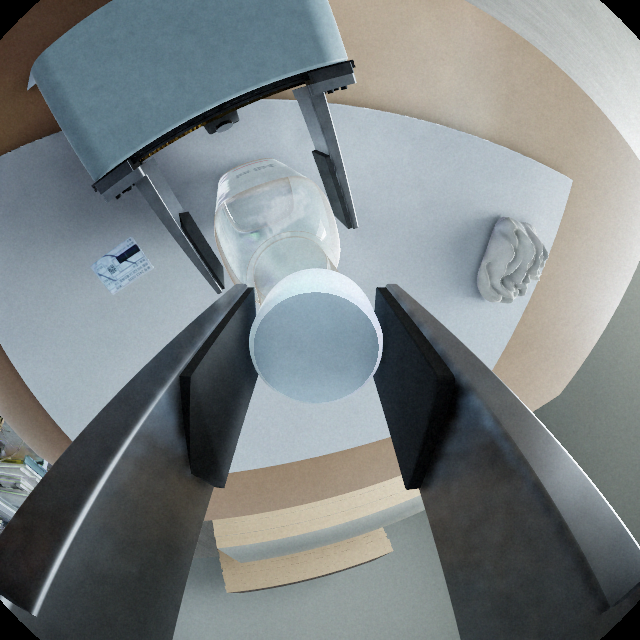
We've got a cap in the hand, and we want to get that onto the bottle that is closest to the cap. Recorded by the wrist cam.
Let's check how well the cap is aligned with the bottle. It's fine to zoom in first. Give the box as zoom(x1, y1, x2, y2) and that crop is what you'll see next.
zoom(200, 190, 410, 400)
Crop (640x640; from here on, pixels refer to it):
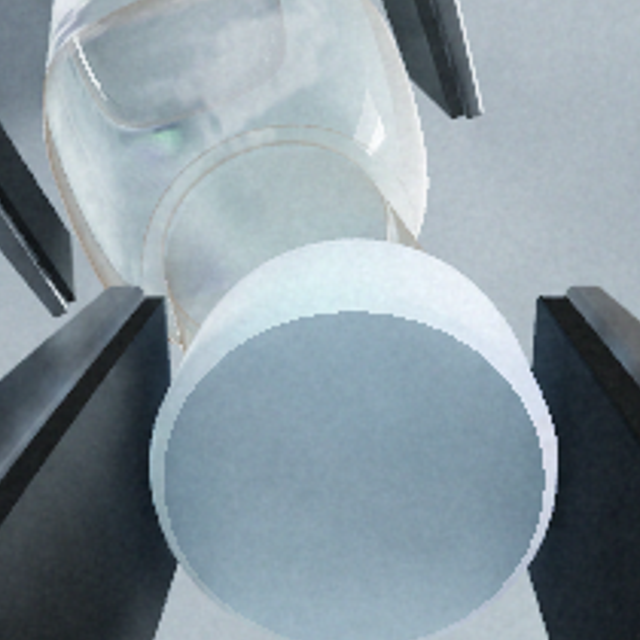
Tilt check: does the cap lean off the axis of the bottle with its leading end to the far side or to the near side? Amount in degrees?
21° to the far side
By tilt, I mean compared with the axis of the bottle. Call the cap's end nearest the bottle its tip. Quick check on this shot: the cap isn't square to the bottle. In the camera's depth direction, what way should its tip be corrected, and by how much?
Toward the camera, 21°
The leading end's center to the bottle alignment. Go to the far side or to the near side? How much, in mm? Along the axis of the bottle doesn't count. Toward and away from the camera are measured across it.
0.3 mm to the near side
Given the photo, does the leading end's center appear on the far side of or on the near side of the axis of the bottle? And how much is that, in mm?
0.3 mm to the far side
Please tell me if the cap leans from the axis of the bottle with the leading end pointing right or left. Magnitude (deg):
10° right
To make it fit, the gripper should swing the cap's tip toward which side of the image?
Left
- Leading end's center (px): (355, 406)
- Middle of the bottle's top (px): (319, 336)
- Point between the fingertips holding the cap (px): (354, 423)
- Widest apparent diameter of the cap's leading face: 339 px
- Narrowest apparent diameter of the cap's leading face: 312 px
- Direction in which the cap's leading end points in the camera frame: [0.00, -0.38, 0.93]
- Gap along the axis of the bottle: 14.1 mm
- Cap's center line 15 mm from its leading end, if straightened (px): (399, 499)
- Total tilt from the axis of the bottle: 23°
